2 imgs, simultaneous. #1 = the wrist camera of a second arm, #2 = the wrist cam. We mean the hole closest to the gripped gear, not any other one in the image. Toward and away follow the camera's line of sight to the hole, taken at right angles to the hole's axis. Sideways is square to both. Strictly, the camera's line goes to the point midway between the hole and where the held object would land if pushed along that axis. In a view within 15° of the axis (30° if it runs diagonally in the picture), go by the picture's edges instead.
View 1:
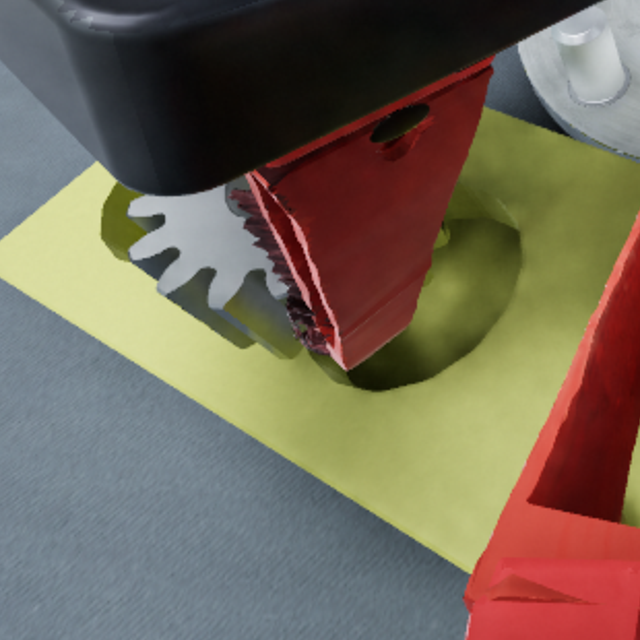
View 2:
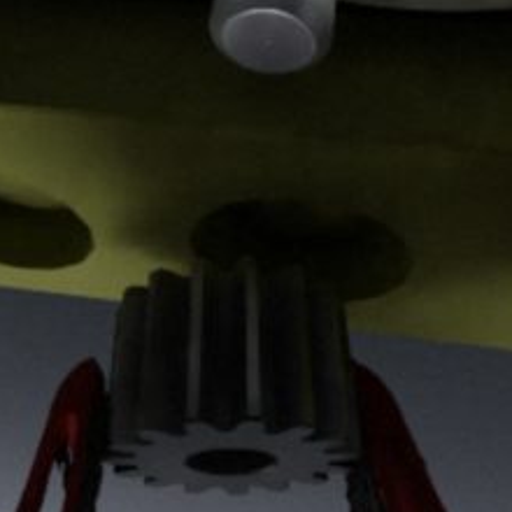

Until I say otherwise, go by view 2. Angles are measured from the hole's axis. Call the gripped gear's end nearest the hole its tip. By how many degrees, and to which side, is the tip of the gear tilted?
9° to the left
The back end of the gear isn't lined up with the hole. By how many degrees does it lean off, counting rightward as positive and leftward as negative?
+9°
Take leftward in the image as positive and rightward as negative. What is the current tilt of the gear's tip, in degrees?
9°
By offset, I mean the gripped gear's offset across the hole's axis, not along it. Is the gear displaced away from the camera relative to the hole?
Yes
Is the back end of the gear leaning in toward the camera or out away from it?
toward
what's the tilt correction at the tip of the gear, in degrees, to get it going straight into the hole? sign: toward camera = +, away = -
+3°
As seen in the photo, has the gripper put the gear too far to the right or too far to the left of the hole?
It has put it too far to the left.
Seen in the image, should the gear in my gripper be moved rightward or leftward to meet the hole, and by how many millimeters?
Rightward, 11.5 mm
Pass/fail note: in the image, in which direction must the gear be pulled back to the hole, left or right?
Right
